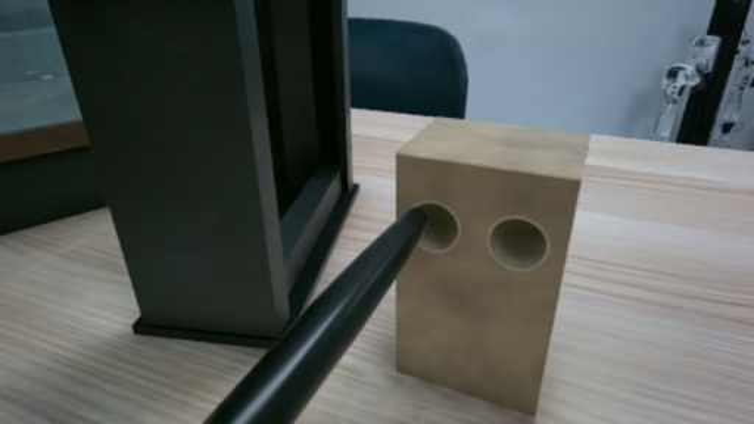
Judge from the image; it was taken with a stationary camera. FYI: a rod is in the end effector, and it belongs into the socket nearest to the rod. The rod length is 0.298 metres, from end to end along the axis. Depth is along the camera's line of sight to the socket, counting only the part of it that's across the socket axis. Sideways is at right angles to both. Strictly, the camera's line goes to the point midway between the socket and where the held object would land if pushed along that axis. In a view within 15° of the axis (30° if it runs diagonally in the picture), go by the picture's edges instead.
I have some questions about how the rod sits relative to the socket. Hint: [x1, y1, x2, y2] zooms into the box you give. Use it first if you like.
[370, 130, 530, 290]
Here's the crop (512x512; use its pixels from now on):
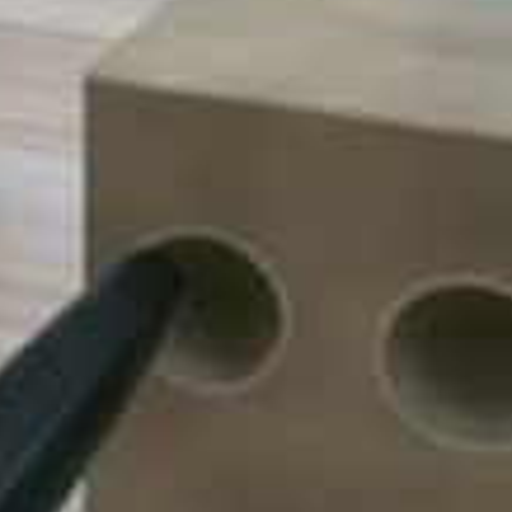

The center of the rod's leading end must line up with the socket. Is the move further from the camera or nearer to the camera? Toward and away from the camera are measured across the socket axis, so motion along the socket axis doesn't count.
further

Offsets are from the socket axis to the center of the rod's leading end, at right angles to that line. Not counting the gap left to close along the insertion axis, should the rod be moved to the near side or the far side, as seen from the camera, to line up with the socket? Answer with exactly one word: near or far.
far

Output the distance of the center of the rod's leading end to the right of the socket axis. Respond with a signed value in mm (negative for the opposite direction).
-5

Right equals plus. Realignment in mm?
5 mm

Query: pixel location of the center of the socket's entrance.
(201, 312)

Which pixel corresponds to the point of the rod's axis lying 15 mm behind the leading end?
(96, 355)

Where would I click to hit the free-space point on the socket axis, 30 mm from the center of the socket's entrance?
(78, 483)

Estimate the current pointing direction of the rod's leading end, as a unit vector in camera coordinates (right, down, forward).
[0.42, -0.42, 0.80]

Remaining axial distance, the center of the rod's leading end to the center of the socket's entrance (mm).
6 mm

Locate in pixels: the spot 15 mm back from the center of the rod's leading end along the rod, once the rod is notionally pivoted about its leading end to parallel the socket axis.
(97, 355)

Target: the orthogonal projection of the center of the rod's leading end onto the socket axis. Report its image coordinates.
(178, 343)

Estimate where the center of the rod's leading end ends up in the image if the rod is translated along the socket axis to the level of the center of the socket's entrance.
(184, 247)

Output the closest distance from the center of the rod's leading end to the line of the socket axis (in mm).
7
